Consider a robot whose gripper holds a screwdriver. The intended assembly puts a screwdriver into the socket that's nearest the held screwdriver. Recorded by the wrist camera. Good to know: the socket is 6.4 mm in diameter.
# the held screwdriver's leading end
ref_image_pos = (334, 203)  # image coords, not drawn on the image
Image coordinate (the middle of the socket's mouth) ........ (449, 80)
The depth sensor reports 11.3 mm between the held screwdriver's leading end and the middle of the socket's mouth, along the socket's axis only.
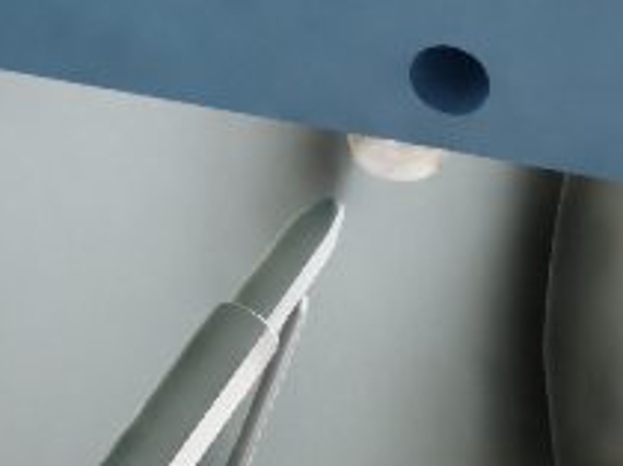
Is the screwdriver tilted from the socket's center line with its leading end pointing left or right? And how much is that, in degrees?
6° right
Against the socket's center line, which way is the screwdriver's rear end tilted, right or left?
left
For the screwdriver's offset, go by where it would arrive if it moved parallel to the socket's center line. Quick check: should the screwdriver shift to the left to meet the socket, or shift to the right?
It should shift to the right.
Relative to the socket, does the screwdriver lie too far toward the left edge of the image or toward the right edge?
It lies too far toward the left edge.
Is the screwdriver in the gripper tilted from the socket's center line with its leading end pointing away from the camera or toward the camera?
toward
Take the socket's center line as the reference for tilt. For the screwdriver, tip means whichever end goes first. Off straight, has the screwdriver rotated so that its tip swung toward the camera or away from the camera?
Toward the camera
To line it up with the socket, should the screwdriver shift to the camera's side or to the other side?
the camera's side
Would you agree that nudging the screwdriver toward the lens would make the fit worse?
No
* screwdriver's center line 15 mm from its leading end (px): (228, 349)
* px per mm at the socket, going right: 12.9
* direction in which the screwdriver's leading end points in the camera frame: [0.56, -0.77, 0.31]
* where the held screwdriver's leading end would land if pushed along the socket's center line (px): (383, 116)
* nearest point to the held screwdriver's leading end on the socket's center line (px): (402, 168)
